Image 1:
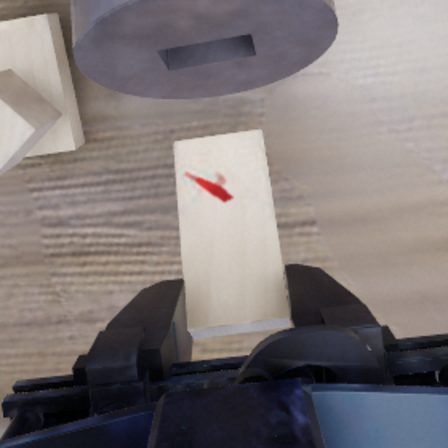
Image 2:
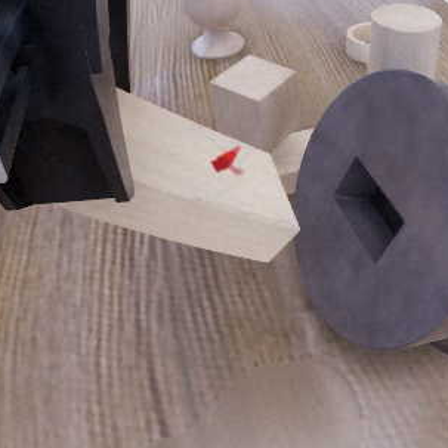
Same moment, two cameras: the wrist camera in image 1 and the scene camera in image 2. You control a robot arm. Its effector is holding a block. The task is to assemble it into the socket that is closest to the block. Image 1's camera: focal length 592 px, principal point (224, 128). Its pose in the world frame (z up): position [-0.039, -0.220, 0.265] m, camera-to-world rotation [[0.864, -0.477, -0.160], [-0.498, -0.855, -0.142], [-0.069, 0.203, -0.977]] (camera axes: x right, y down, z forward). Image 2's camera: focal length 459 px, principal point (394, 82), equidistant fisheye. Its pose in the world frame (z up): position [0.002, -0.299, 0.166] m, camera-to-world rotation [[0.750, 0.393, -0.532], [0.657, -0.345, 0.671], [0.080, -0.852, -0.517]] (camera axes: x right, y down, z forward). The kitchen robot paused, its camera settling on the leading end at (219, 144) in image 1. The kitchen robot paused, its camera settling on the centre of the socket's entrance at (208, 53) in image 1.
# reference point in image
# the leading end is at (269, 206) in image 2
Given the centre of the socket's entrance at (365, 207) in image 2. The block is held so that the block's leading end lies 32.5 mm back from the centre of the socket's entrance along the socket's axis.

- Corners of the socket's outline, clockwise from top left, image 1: (156, 50), (251, 33), (256, 55), (169, 70)
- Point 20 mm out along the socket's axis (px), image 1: (214, 106)
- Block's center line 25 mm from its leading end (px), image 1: (227, 214)
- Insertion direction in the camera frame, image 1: [-0.12, -0.95, 0.29]
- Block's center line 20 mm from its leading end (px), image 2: (209, 187)
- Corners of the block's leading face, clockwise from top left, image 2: (271, 152), (302, 230), (268, 264), (243, 186)
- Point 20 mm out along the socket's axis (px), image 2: (312, 203)
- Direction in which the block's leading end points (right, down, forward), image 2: [0.60, 0.39, 0.69]
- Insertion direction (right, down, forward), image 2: [0.73, 0.23, 0.64]
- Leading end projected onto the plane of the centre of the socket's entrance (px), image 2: (360, 213)
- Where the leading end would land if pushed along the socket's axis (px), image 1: (207, 56)
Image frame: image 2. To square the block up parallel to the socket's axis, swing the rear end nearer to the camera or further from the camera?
Further
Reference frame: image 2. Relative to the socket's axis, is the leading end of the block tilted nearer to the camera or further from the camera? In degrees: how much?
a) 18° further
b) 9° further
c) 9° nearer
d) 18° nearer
b
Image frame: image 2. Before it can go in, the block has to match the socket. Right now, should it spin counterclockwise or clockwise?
counterclockwise
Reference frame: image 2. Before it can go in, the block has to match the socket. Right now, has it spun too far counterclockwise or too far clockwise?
clockwise
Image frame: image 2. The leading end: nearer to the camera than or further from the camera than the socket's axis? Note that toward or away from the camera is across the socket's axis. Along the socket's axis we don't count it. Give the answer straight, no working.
Further
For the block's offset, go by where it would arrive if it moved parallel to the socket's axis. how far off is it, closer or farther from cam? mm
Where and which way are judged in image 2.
farther, 2 mm
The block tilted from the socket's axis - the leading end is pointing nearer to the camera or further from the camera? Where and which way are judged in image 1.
Further
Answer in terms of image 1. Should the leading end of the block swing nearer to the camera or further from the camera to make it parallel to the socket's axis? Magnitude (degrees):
12° nearer
